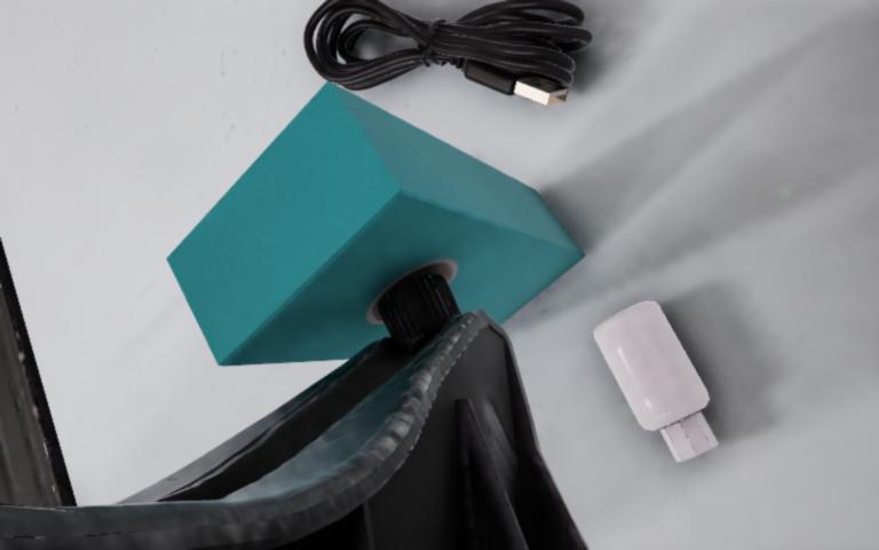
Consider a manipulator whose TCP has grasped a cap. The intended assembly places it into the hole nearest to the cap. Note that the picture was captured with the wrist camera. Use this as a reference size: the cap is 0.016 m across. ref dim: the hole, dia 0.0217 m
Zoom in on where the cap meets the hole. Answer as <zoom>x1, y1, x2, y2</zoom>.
<zoom>280, 150, 490, 360</zoom>
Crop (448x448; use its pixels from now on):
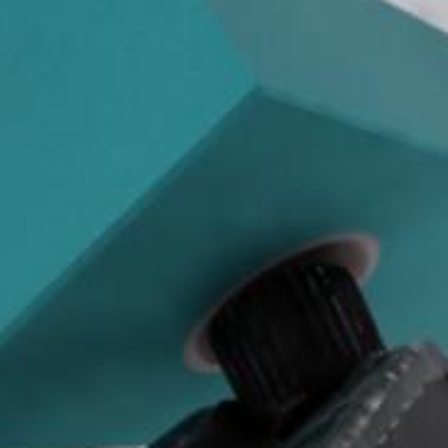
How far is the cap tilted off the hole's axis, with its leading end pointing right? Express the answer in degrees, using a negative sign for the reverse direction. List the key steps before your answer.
Leading end at [279, 305]
10 mm back along its center line: [320, 390]
If it were straight, that would be at [330, 385]
The difference has a component of 10.9 px left
At about 10.2 px/mm, that's 10.9 / 10.2 = 1.1 mm
Its back end leans asin(1.1 / 10) = 6° that way, so its leading end points right
=> +6
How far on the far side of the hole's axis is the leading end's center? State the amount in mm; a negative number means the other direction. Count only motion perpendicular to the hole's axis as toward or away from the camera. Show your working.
Leading end at [279, 305], hole at [283, 304]
Gap along the axis ≈ 3.3 mm
Pushed straight in, it lands at [262, 279]
Its miss has a component of 32.4 px toward the camera
Scale that way ≈ 3.46 px/mm
Offset = 32.4 / 3.46 = 9.4 mm
=> -9.4
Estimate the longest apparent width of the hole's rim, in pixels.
201 px
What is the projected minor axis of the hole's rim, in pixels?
71 px
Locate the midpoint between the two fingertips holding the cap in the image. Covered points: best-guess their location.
[303, 356]
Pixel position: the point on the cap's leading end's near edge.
[262, 279]
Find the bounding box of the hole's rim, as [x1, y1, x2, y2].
[195, 241, 369, 364]
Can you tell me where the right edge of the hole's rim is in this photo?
[368, 250]
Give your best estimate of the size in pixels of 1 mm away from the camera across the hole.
3.3
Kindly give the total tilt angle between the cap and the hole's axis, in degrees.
6°
